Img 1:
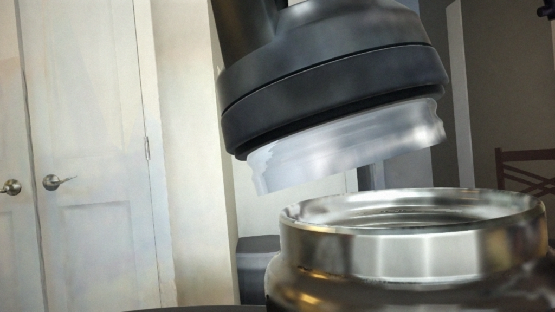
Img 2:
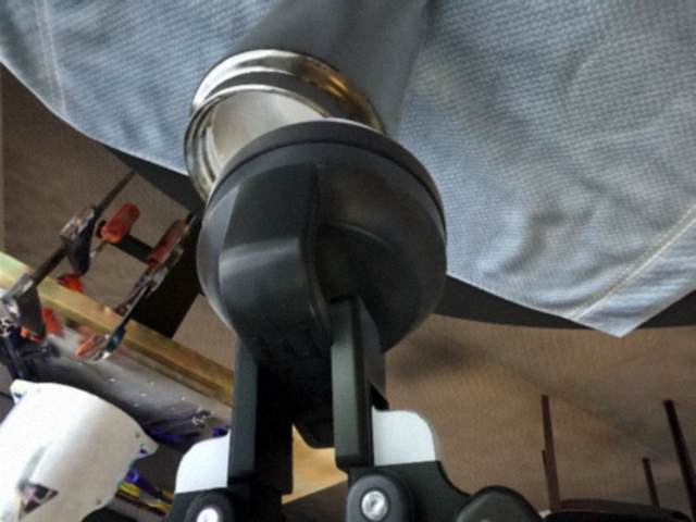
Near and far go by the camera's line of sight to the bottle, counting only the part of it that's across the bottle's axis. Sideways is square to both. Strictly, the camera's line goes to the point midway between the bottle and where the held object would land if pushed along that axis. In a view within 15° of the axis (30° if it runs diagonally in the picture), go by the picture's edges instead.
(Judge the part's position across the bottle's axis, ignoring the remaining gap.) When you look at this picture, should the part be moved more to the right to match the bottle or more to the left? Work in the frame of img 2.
left
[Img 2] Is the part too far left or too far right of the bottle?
right
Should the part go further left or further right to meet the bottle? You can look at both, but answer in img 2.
left
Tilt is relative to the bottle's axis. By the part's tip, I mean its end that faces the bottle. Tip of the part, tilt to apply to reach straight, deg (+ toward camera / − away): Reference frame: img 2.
11°
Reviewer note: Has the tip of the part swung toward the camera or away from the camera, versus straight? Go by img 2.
The tip has swung 11° away from the camera.
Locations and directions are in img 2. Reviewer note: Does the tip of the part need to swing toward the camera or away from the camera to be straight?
The tip needs to swing 11° toward the camera.
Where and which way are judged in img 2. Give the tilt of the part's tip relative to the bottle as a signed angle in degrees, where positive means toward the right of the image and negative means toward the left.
-7°
